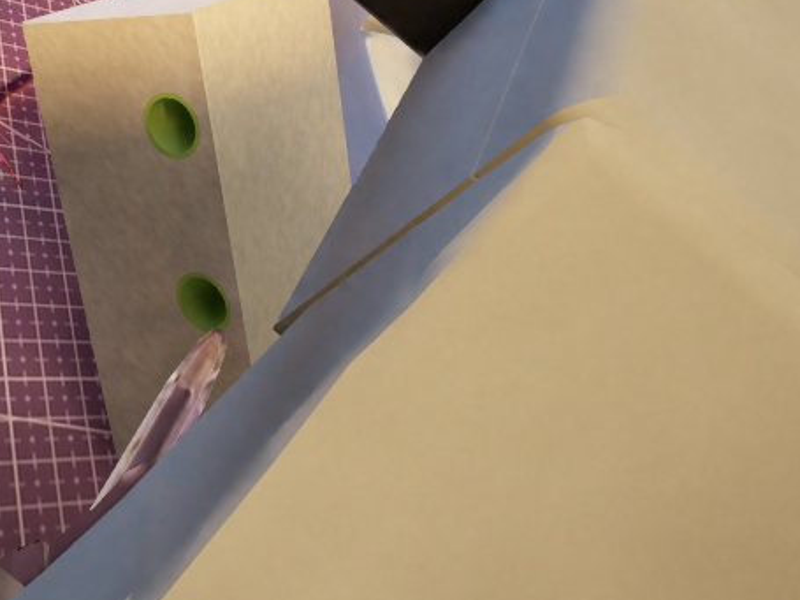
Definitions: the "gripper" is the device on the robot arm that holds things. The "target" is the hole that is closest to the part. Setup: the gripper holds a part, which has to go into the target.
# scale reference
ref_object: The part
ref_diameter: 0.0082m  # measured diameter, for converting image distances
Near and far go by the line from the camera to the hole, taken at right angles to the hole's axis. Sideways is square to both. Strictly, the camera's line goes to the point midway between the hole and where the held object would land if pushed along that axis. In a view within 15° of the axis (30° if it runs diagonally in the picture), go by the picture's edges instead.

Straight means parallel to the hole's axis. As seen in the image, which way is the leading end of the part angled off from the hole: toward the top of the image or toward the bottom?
top
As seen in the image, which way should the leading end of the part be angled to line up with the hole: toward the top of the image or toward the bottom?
bottom
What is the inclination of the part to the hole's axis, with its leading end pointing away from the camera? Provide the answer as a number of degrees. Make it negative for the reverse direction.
2
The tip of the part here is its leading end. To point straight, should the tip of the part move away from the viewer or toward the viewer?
toward
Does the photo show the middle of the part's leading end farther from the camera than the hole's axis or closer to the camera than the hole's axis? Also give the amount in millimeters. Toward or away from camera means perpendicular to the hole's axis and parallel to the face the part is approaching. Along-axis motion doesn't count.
2.2 mm closer
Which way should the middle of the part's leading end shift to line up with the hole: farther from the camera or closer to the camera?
Farther
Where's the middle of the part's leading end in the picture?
(220, 331)
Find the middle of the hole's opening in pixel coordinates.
(203, 302)
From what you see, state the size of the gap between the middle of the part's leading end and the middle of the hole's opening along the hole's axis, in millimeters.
3.2
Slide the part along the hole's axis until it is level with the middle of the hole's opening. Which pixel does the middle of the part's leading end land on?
(229, 324)
